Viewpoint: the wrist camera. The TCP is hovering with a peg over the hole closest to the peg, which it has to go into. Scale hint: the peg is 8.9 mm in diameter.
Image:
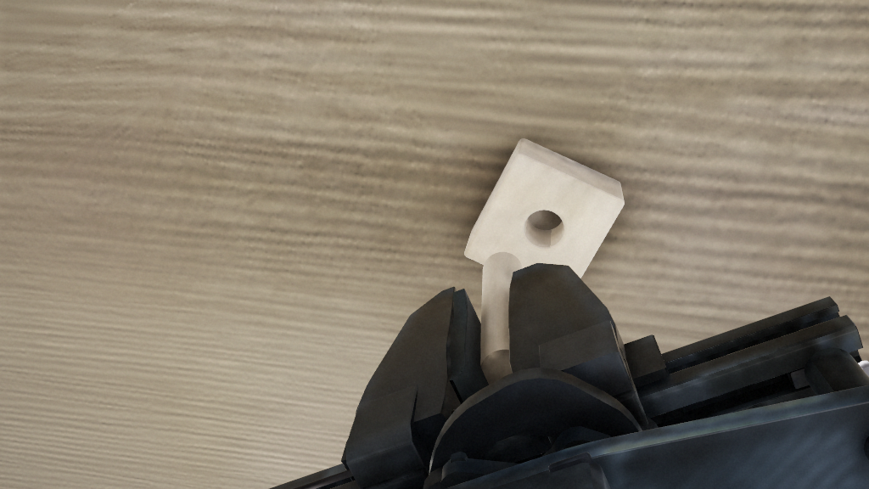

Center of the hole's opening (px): (544, 229)
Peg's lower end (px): (502, 269)
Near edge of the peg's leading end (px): (505, 250)
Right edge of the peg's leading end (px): (522, 271)
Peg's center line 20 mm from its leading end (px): (503, 307)
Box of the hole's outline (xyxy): [524, 210, 564, 248]
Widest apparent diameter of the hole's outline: 40 px
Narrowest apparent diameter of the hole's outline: 38 px
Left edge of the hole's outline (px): (524, 226)
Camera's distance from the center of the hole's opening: 20.7 cm
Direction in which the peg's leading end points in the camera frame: [0.07, -0.36, 0.93]
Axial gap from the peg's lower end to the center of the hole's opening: 20.3 mm
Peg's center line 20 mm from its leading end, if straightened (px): (495, 305)
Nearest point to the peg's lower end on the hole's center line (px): (541, 259)
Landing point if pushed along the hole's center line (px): (508, 239)
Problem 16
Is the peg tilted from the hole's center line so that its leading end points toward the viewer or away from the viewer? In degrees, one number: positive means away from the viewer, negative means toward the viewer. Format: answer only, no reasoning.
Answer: 0
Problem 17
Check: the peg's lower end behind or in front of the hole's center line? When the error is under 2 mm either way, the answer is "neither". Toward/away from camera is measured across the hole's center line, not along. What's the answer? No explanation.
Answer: Behind
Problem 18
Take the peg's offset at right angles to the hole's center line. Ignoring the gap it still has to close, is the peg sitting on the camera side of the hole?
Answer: No
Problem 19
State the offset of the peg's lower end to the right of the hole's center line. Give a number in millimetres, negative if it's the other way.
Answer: -8.2
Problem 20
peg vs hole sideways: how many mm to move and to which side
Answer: 8.2 mm, right
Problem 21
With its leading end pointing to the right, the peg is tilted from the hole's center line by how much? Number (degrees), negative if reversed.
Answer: -5
